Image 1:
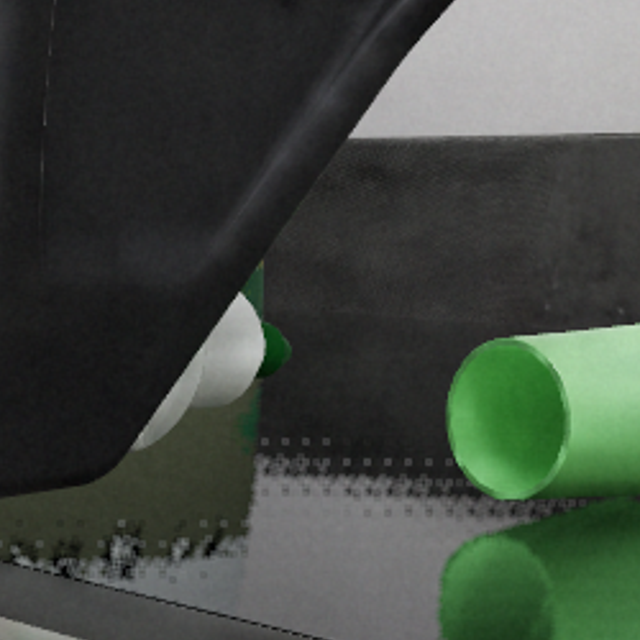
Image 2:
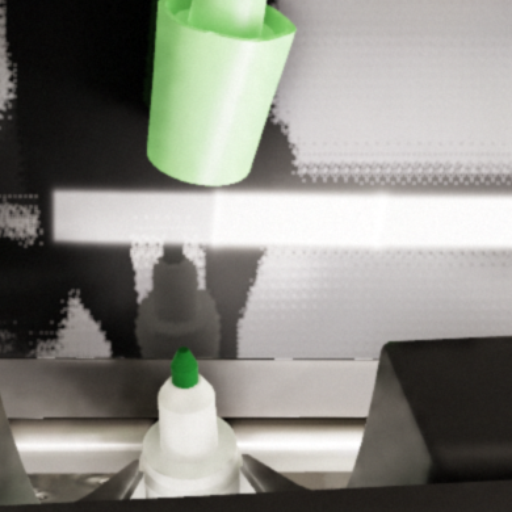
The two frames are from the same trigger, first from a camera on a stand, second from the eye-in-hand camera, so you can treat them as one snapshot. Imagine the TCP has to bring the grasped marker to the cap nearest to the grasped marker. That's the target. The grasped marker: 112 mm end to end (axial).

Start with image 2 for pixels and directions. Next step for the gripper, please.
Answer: Tilt the grasped marker's tail end 13° to the left and 2° away from the viewer, pivoting on its leading end. Move the grasped marker 3.5 mm to the left and 6.4 mm away from the viewer. Then push it straight in.
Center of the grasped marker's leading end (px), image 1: (284, 352)
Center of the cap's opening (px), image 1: (506, 419)
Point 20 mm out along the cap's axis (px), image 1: (356, 430)
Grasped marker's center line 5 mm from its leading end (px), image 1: (245, 348)
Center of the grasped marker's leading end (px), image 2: (183, 349)
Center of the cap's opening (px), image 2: (198, 158)
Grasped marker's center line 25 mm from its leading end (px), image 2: (191, 469)
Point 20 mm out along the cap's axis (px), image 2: (177, 267)
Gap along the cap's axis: 30.6 mm
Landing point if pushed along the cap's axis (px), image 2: (218, 184)
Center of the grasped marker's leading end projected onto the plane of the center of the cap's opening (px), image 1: (528, 348)
